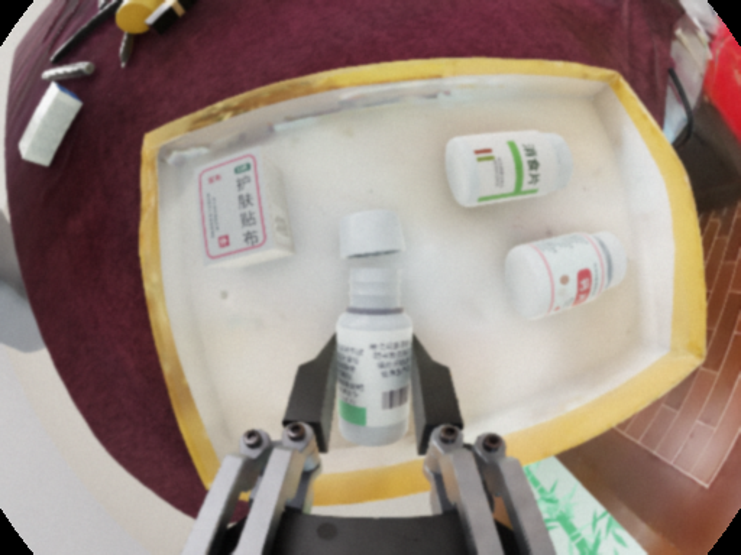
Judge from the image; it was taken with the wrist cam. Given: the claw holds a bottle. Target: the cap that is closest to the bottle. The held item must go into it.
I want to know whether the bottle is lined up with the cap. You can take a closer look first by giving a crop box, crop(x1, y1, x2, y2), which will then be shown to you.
crop(290, 200, 530, 440)
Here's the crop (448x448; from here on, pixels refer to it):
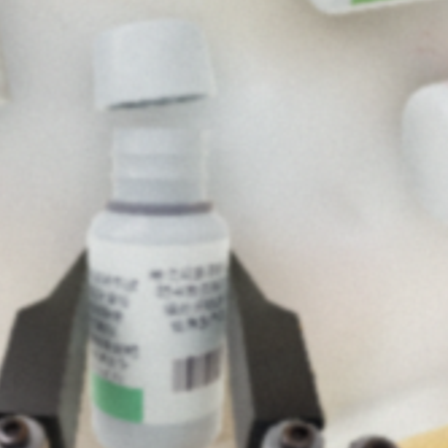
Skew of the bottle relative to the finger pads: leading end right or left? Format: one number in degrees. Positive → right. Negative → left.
0
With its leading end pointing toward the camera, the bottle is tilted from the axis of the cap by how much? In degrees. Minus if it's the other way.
-1
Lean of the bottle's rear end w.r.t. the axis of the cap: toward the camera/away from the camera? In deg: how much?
Toward, 1 deg
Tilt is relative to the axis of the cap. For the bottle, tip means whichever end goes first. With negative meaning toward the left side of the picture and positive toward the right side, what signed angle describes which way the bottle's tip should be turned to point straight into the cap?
-7°
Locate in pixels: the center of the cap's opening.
[156, 102]
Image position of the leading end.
[159, 129]
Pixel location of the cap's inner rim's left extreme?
[102, 109]
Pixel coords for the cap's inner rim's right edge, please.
[210, 96]
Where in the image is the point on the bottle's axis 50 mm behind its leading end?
[157, 335]
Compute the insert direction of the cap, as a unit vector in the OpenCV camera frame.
[-0.12, -0.99, -0.01]
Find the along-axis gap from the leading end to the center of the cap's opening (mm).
6.5 mm
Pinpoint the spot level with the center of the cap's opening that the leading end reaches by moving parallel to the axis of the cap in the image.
[156, 102]
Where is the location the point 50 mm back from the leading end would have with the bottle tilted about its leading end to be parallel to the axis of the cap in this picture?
[183, 333]
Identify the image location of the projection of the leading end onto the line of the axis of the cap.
[159, 129]
